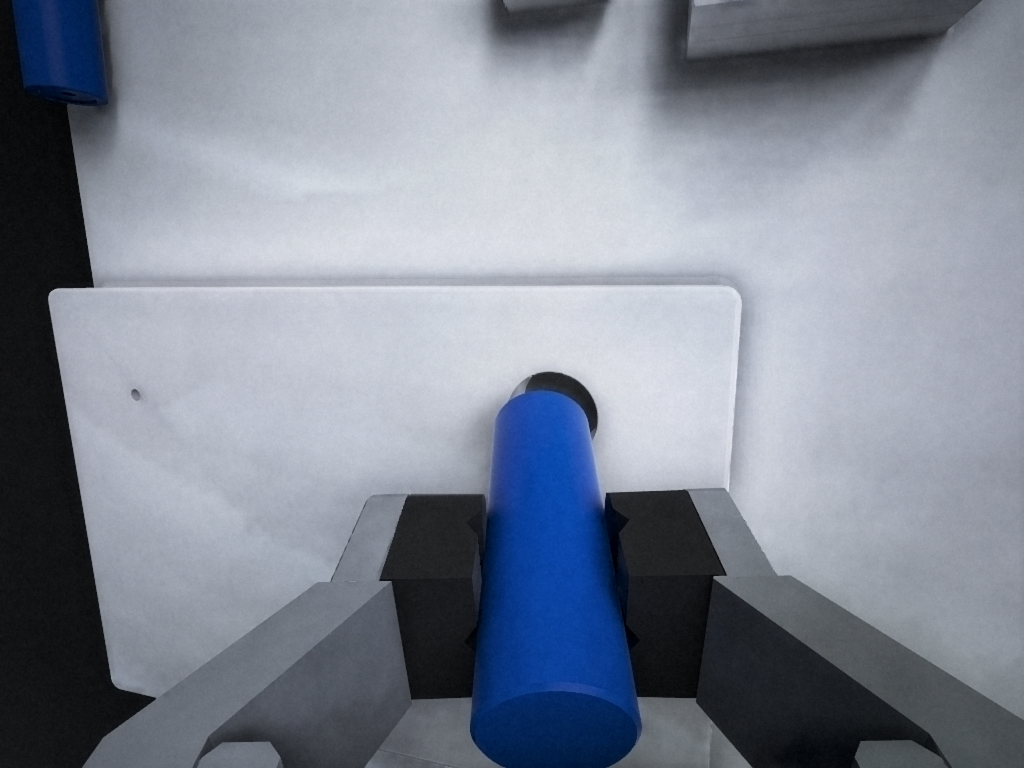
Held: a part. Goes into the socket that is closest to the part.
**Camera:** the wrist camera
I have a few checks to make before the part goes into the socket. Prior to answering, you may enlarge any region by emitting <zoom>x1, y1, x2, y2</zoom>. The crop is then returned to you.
<zoom>200, 218, 750, 768</zoom>
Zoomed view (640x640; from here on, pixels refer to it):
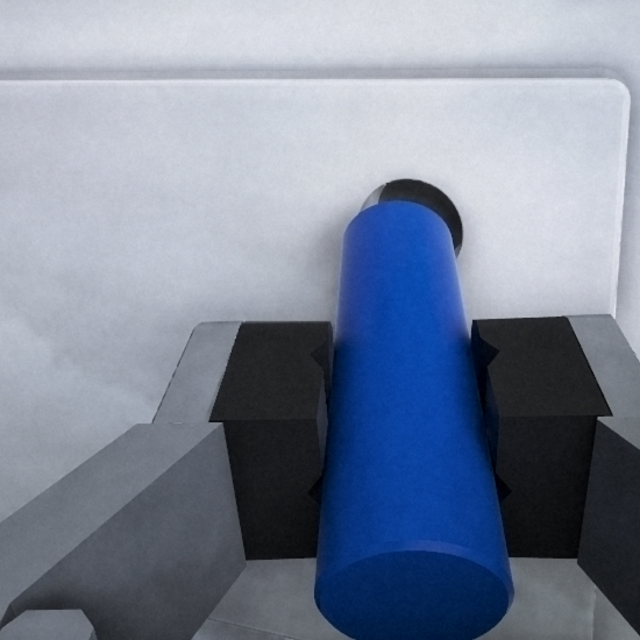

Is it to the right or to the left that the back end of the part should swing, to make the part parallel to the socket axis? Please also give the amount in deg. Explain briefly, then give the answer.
Leading end at (396, 245)
30 mm back along its center line: (404, 412)
If it were straight, that would be at (334, 324)
The difference has a component of 64.5 px to the right
At about 9.45 px/mm, that's 64.5 / 9.45 = 6.8 mm
Its back end leans asin(6.8 / 30) = 13° that way, so its leading end points to the left
Answer: 13° left

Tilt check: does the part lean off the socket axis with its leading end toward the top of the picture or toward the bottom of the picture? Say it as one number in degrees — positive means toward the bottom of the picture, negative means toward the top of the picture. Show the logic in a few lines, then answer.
Leading end at (396, 245)
30 mm back along its center line: (404, 412)
If it were straight, that would be at (334, 324)
The difference has a component of 91.2 px toward the bottom of the picture
At about 8.99 px/mm, that's 91.2 / 8.99 = 10.1 mm
Its back end leans asin(10.1 / 30) = 20° that way, so its leading end points toward the top of the picture
Answer: -20

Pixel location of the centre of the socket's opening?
(408, 232)

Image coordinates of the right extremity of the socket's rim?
(462, 236)

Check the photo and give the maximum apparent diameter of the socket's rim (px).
108

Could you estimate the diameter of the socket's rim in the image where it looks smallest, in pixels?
101

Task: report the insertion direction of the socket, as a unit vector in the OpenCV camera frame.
[0.26, -0.19, 0.95]

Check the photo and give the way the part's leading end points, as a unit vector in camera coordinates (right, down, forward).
[0.02, -0.51, 0.86]

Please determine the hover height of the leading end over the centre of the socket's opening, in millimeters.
7.9

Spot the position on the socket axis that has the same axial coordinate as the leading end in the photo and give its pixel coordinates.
(397, 245)

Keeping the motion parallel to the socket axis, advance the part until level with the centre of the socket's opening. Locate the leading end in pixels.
(407, 232)

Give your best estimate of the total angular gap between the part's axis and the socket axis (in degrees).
24
